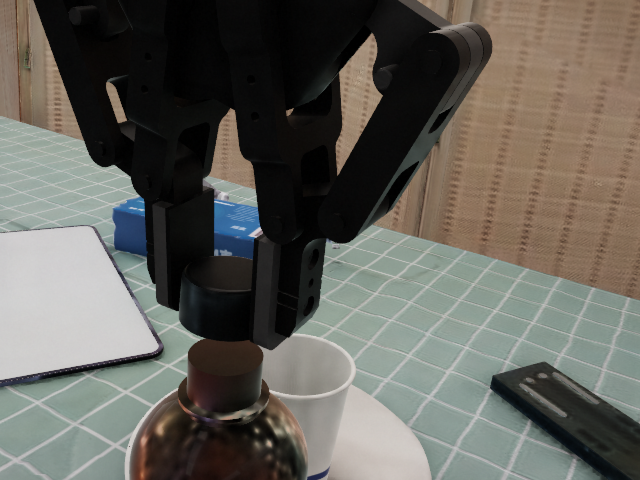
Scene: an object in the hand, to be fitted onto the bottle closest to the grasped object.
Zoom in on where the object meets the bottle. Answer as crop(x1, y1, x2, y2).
crop(130, 260, 290, 420)
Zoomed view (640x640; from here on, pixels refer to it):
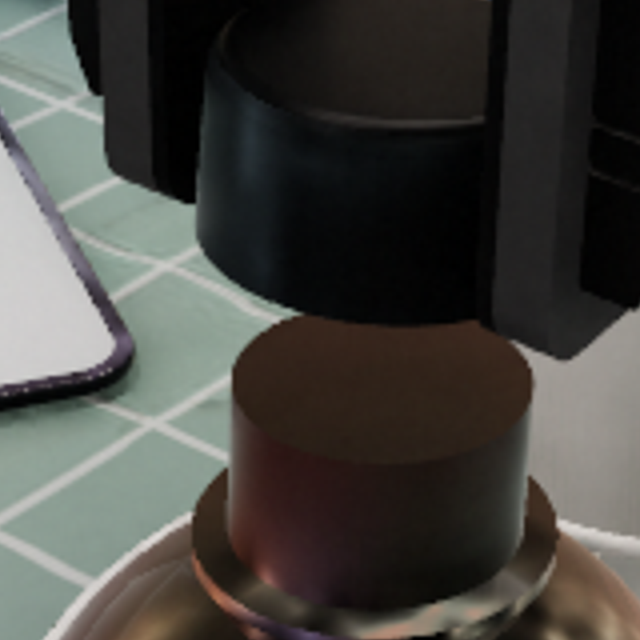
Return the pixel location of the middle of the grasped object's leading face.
(386, 234)
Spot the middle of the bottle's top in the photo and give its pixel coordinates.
(383, 378)
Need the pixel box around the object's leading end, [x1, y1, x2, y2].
[193, 150, 574, 329]
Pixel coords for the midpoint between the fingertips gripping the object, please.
(401, 152)
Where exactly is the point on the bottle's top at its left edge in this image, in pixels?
(229, 374)
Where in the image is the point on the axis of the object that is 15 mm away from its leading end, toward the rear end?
(401, 65)
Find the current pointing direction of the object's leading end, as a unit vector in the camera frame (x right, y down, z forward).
[-0.13, 0.93, 0.35]
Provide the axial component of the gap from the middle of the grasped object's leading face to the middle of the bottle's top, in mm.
13.8 mm
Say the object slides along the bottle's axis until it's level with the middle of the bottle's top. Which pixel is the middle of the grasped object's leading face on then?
(379, 379)
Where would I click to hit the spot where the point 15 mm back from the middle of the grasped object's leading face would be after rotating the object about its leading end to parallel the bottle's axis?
(394, 67)
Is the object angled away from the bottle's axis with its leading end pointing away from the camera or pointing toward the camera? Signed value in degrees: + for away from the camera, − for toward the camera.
-1
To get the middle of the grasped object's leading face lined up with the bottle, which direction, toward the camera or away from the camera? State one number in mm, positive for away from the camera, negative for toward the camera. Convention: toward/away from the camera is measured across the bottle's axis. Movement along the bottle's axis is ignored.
+0.2
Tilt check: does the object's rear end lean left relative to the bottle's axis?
No
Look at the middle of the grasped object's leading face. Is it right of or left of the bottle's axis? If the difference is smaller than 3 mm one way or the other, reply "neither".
neither
